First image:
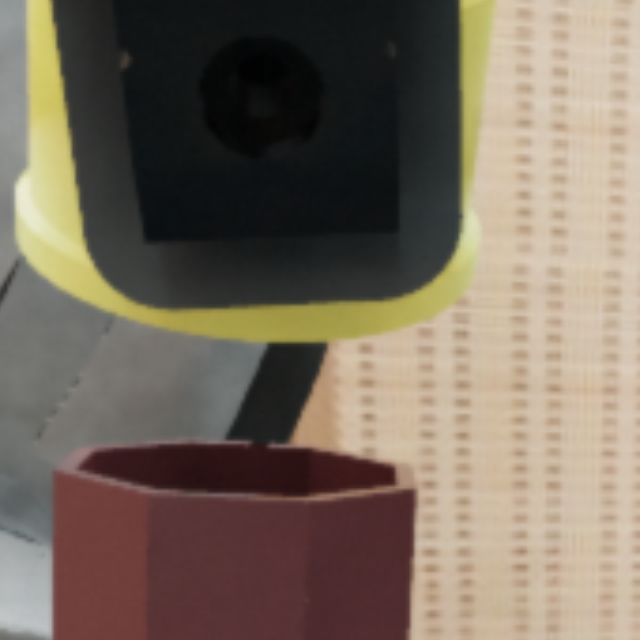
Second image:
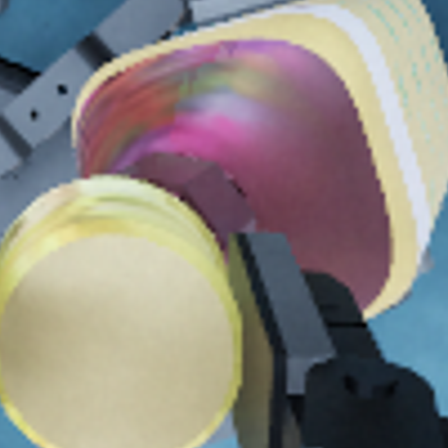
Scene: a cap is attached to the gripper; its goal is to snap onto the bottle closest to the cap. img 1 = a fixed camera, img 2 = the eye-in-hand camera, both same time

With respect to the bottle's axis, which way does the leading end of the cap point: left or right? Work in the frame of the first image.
Left
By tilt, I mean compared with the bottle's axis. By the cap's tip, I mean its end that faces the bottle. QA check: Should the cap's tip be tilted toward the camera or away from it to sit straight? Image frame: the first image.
The tip should be tilted 21° toward the camera.
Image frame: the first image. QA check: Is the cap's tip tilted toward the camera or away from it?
The tip is tilted 21° away from the camera.
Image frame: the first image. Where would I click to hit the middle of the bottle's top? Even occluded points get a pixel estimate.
[242, 466]
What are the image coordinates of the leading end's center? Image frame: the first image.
[249, 246]
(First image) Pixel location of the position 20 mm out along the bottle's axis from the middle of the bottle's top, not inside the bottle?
[250, 190]
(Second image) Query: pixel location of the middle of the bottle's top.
[140, 261]
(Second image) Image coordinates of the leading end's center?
[108, 293]
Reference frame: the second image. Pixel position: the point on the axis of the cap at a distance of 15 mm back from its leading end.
[110, 328]
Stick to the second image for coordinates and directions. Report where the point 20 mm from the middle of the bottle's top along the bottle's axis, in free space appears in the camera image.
[93, 301]
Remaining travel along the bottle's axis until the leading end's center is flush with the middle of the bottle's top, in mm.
16 mm
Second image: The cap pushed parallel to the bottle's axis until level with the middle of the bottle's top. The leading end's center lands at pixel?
[145, 262]
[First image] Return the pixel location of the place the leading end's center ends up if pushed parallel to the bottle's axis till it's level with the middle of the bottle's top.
[243, 467]
